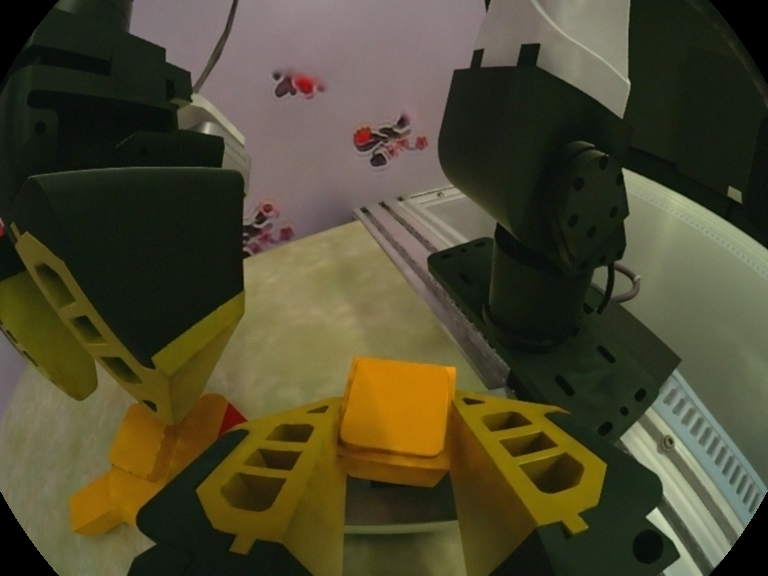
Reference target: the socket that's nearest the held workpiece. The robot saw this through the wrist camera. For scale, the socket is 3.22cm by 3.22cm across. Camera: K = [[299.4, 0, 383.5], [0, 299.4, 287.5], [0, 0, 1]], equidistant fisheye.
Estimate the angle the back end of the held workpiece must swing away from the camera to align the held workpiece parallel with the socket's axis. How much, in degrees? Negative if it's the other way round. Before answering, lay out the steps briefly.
If it were straight, the held workpiece would be seen about 22° from end-on
It's seen about 15° from end-on
Its back end leans 22 - 15 = 7° nearer to the camera, so its lower end points further from the camera
So: 7
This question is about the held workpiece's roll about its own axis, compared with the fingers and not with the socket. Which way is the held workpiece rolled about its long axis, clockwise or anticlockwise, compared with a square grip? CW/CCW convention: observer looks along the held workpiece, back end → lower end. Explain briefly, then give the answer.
Across its lower end, its midline runs from (357, 438) to (437, 448)
Square in the fingers, that would run from (356, 445) to (437, 441)
So it's rolled about 11° clockwise
So: clockwise
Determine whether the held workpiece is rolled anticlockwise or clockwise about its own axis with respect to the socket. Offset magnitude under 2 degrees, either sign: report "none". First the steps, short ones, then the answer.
Across its lower end, its midline runs from (357, 438) to (437, 448)
Matched to the socket, that would run from (356, 445) to (437, 442)
So it's rolled about 10° clockwise
So: clockwise
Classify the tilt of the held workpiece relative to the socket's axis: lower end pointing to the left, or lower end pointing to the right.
left
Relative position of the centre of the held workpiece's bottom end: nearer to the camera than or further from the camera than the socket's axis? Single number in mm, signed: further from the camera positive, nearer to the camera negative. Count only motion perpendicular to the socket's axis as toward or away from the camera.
-1.9
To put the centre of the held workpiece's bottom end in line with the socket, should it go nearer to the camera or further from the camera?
further
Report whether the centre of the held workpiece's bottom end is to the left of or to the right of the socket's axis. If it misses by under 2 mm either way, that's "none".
none
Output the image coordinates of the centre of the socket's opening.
(397, 452)
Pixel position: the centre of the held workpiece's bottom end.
(397, 444)
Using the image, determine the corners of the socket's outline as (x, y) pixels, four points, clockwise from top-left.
(361, 422), (431, 416), (438, 483), (358, 488)
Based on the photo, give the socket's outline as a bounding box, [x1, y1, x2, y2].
[358, 416, 438, 488]
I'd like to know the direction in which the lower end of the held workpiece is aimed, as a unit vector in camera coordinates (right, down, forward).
[0.04, 0.71, 0.71]
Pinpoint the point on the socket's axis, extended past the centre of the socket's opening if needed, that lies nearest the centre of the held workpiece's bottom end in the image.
(393, 441)
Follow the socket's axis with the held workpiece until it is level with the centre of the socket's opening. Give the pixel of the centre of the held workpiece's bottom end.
(400, 455)
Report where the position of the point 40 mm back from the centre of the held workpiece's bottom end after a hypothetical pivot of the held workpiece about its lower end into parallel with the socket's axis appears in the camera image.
(381, 393)
